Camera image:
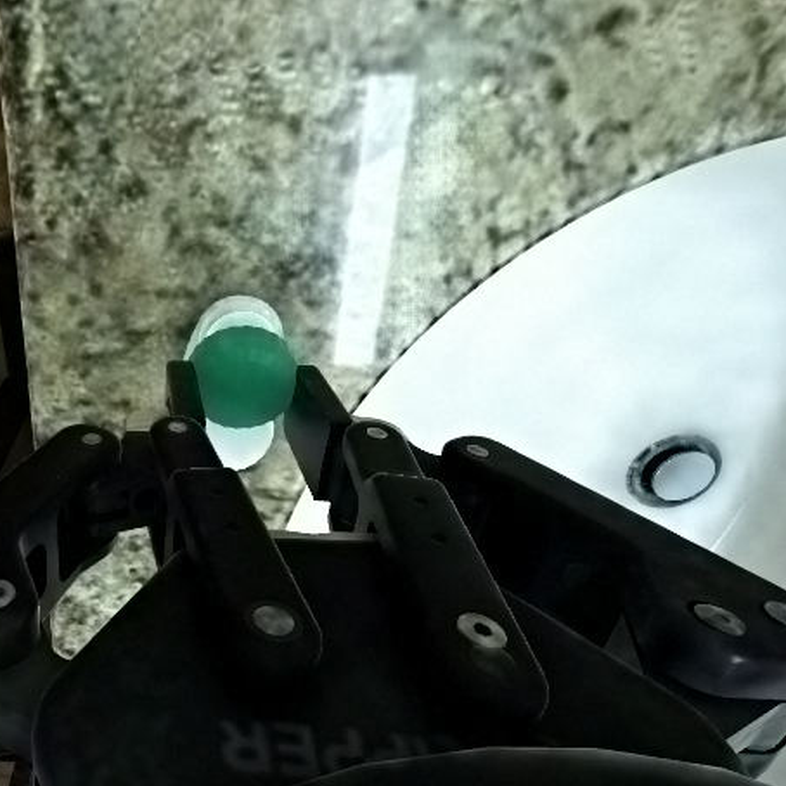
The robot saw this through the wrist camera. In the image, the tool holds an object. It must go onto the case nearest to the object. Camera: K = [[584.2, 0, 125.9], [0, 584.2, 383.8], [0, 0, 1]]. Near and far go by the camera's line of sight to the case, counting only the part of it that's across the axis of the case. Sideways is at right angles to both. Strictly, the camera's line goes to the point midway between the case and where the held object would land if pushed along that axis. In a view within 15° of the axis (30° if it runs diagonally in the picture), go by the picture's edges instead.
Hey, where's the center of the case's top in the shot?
(241, 346)

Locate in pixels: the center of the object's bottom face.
(240, 371)

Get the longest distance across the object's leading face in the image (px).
112 px

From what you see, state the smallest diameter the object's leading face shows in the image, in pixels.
88 px

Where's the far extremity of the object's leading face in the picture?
(254, 411)

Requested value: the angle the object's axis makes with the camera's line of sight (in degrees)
36°

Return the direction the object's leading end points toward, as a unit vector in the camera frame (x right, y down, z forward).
[0.08, -0.60, 0.79]

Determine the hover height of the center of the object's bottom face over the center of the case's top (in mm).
24 mm

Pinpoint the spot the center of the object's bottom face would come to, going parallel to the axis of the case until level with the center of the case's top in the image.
(232, 344)

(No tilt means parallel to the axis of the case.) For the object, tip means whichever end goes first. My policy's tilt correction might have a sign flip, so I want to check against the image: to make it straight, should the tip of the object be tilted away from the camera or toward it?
The tip should be tilted away from the camera.

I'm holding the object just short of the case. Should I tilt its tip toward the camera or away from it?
Away from the camera.

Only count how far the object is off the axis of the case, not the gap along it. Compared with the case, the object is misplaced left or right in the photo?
Left

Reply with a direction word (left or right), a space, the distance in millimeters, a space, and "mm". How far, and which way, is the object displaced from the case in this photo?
left 2 mm

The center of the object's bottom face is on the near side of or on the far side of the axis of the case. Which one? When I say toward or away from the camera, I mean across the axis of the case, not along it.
near side

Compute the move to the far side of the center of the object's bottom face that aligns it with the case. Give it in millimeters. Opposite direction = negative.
2

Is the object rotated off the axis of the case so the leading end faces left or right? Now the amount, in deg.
right, 6°

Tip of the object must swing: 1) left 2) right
1
